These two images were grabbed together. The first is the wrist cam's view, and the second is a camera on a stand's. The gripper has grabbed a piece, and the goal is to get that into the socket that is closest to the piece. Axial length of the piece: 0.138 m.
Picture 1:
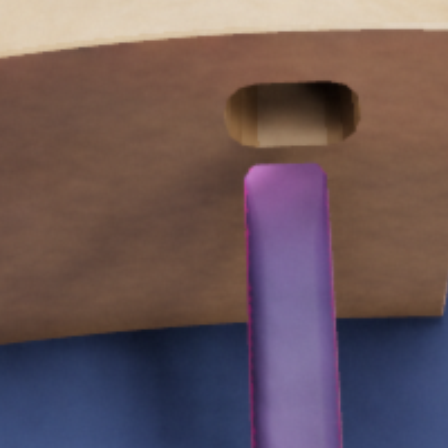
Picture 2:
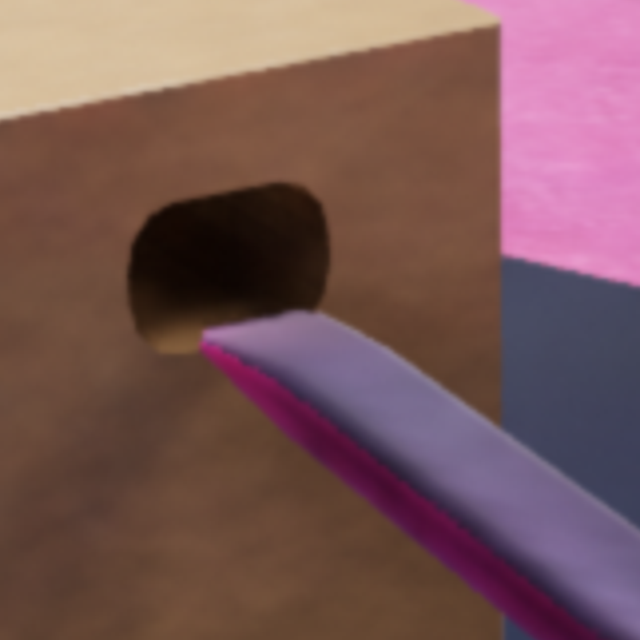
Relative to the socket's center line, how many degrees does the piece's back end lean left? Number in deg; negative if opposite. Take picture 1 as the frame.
0
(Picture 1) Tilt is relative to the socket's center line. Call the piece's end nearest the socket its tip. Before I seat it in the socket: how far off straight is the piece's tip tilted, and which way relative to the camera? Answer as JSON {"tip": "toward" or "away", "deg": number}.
{"tip": "toward", "deg": 2}
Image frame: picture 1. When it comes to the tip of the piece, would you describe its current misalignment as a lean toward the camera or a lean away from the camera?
Toward
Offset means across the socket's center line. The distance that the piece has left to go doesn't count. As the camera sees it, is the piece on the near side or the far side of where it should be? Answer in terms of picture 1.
the far side
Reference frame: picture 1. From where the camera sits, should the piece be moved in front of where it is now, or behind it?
in front
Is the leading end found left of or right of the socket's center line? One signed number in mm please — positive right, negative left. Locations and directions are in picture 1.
-0.9
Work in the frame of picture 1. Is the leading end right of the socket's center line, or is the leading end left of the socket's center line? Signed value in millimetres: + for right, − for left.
-0.9
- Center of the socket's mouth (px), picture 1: (292,114)
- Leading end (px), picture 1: (285,166)
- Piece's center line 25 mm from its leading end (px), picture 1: (294,396)
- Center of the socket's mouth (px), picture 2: (229,268)
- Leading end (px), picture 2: (252,326)
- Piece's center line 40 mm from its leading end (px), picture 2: (618,607)
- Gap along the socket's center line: 5.1 mm
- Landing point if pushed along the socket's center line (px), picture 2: (216,300)
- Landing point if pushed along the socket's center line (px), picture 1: (283,127)
